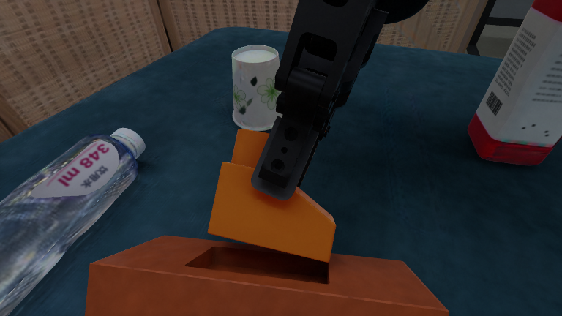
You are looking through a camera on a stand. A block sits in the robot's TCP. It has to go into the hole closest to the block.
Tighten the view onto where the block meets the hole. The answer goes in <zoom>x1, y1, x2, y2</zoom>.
<zoom>90, 40, 360, 310</zoom>
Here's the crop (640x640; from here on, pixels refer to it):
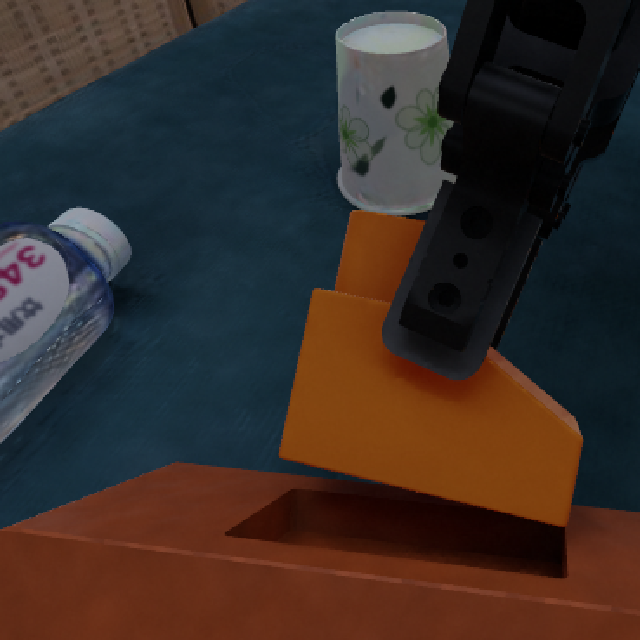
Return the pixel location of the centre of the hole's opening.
(408, 526)
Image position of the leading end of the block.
(429, 474)
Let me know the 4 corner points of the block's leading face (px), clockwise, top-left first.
(275, 457), (325, 433), (562, 489), (567, 529)
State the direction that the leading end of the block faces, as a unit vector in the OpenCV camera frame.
[-0.19, 0.98, -0.05]
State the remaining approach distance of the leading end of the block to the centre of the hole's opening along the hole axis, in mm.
7.2 mm
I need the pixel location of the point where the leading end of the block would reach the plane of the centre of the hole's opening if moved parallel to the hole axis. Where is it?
(427, 505)
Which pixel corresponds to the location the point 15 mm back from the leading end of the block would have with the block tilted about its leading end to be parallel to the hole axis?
(433, 410)
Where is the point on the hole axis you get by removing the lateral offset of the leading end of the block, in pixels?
(410, 491)
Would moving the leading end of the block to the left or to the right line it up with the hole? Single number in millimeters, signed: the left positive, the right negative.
4.1
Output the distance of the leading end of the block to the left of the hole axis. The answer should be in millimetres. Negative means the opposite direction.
-4.1
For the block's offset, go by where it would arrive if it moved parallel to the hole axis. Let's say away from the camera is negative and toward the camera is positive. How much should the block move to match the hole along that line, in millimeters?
+14.8 mm
